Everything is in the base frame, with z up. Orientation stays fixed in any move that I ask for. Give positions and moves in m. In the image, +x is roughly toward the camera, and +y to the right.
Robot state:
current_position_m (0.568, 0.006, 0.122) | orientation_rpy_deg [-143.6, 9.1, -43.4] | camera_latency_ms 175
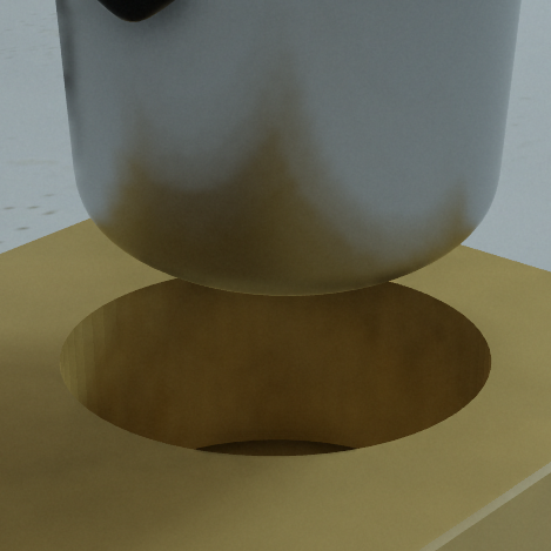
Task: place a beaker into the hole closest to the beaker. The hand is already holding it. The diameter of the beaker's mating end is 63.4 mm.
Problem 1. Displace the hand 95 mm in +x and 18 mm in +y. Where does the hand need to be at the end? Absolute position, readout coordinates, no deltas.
(0.663, 0.024, 0.122)
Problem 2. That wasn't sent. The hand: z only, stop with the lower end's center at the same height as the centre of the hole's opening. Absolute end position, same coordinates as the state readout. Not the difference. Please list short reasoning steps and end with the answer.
Now at (0.568, 0.006, 0.122)
Move by (0.000, 0.000, -0.021)
x: 0.568 + 0.000 = 0.568
y: 0.006 + 0.000 = 0.006
z: 0.122 - 0.021 = 0.101
Answer: (0.568, 0.006, 0.101)
